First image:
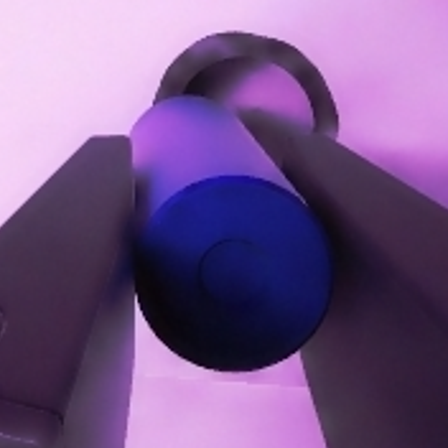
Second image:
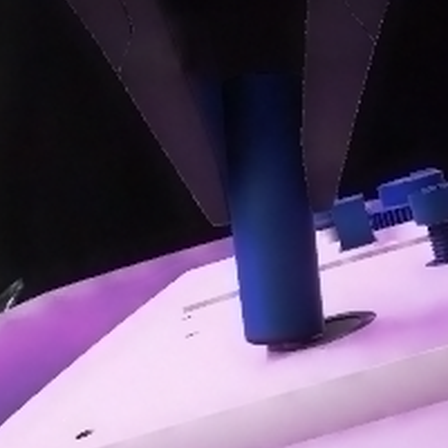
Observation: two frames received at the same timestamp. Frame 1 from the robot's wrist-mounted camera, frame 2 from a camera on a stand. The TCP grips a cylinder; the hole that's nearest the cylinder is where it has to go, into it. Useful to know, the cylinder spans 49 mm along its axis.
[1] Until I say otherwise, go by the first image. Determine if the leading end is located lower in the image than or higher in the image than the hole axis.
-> lower
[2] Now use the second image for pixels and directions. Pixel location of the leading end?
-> [285, 336]
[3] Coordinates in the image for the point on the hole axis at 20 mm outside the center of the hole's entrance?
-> [292, 232]
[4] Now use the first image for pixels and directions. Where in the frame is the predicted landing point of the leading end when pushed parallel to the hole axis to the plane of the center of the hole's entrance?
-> [189, 155]
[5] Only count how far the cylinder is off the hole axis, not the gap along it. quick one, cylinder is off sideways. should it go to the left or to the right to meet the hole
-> to the right
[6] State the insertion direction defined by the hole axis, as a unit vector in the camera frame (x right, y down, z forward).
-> [0.22, -0.11, 0.97]
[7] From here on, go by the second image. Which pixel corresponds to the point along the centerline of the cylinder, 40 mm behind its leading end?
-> [265, 126]
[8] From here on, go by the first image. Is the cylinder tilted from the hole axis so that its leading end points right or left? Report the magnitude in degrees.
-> left, 10°
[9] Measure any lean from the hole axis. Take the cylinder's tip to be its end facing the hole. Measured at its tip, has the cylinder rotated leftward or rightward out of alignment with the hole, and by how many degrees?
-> Leftward, 10°
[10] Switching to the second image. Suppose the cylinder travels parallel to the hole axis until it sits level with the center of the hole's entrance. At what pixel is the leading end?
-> [288, 345]
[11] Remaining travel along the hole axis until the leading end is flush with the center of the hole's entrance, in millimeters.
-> 1.7 mm
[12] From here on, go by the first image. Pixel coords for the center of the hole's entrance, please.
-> [243, 124]
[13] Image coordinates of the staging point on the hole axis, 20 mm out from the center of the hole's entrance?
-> [231, 165]
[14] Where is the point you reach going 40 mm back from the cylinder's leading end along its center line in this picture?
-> [222, 245]
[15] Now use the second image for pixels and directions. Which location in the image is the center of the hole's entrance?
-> [321, 330]
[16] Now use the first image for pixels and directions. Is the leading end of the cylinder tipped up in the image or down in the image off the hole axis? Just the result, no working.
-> down
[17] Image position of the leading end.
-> [187, 158]
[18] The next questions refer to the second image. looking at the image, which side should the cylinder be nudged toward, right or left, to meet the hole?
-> right
